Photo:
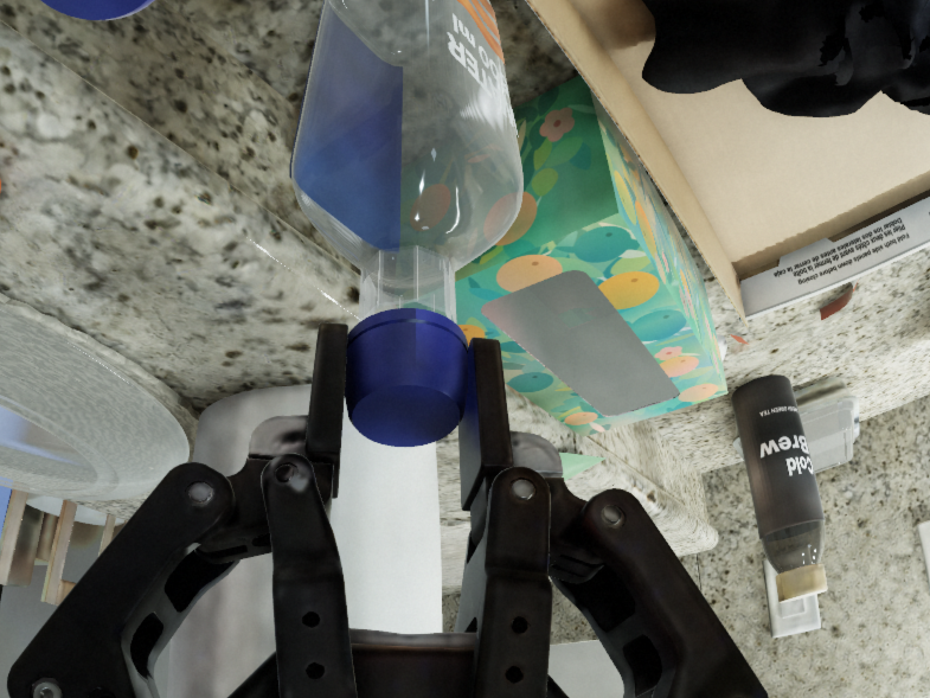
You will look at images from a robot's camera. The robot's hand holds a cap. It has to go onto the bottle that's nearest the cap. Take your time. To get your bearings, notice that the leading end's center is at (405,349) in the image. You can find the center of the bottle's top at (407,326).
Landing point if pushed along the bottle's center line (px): (405,326)
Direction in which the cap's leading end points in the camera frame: [0.01, -0.68, 0.73]
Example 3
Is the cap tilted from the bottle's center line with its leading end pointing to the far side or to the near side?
Far side
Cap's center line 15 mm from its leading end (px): (406,396)
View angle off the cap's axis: 48.2 degrees
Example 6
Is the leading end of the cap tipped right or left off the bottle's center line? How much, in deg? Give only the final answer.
0.9 degrees left
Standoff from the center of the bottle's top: 6.9 mm
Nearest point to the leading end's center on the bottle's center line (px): (407,349)
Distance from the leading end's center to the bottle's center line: 0.5 mm
